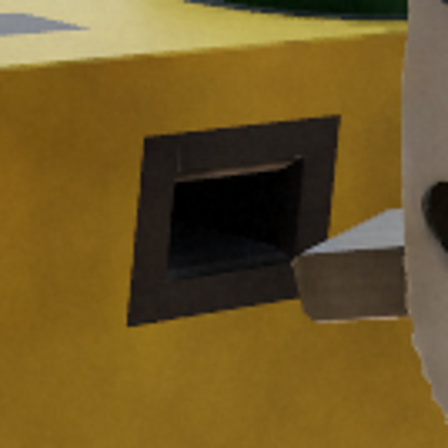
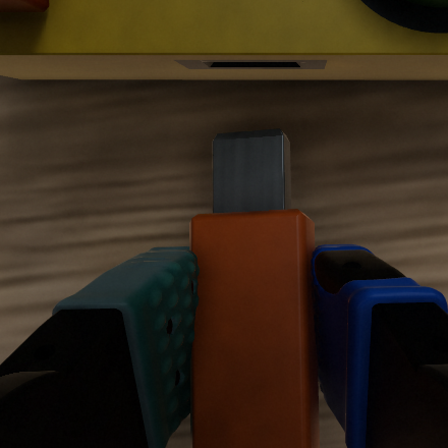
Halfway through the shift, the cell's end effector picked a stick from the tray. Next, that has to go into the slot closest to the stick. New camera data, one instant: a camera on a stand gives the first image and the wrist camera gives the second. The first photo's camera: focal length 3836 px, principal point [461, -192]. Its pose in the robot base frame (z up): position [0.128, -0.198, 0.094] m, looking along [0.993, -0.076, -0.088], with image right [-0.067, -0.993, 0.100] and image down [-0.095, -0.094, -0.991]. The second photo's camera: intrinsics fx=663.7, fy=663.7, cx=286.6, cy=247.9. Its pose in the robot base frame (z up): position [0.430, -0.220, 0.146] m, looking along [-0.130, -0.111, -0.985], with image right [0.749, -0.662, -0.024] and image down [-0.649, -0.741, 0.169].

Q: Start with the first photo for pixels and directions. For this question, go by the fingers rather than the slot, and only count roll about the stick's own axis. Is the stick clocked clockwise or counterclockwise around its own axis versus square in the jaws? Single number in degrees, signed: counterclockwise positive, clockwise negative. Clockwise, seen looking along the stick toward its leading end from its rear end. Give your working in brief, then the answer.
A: Across its leading end, its midline runs from [330, 233] to [345, 301]
Square in the fingers, that would run from [334, 231] to [341, 302]
So it's rolled about 11° counterclockwise
Answer: 11

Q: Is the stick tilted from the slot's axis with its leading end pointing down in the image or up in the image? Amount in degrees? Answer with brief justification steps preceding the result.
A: Leading end at [337, 267]
10 mm back along its center line: [439, 259]
If it were straight, that would be at [438, 294]
The difference has a component of 34.2 px up in the image
At about 13.21 px/mm, that's 34.2 / 13.21 = 2.6 mm
Its rear end leans asin(2.6 / 10) = 15° that way, so its leading end points down in the image
Answer: Down, 15°

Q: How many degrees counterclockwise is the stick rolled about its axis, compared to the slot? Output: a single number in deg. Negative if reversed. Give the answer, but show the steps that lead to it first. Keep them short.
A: Across its leading end, its midline runs from [330, 233] to [345, 301]
Matched to the slot, that would run from [334, 231] to [341, 302]
So it's rolled about 11° counterclockwise
Answer: 11

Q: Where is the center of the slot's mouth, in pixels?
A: [236, 218]

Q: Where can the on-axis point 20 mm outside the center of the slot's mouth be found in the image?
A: [431, 269]

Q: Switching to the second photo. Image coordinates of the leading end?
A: [251, 133]

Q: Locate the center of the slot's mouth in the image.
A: [253, 64]

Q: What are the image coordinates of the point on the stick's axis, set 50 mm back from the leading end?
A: [255, 431]

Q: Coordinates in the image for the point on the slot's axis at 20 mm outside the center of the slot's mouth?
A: [254, 185]

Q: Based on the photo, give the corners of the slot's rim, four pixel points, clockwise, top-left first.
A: [206, 62], [297, 62], [297, 67], [212, 67]

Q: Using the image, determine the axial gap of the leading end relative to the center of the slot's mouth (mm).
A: 11.3 mm

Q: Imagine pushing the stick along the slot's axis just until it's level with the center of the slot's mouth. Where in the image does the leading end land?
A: [250, 65]

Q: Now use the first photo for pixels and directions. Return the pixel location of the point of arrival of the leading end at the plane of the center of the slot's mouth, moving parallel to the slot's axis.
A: [229, 238]
